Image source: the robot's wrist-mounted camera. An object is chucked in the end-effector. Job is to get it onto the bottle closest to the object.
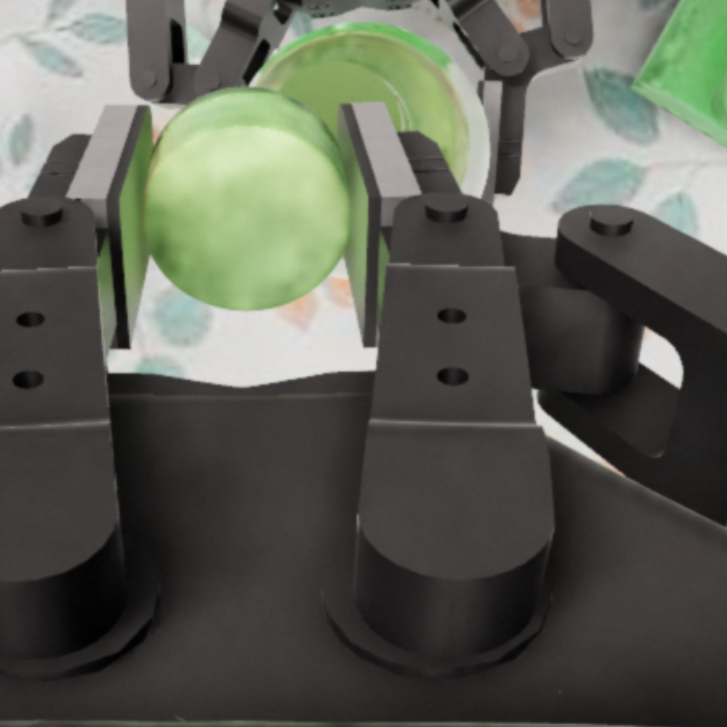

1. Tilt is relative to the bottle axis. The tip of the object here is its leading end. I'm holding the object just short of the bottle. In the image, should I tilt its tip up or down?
Down
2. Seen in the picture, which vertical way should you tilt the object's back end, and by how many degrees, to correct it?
Up, 24.6°
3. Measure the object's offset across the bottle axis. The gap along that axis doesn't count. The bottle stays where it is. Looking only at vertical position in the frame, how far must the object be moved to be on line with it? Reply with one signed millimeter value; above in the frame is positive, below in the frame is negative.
+11.0 mm
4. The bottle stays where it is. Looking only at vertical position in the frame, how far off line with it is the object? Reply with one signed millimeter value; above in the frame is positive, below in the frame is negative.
-11.0 mm
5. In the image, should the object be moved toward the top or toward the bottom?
Top
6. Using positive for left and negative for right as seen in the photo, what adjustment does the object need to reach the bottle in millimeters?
-10.1 mm
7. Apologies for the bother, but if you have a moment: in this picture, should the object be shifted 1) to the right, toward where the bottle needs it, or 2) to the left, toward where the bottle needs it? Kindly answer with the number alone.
1
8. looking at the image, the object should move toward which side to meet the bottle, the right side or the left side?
the right side
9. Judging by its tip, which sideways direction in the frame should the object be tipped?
Right
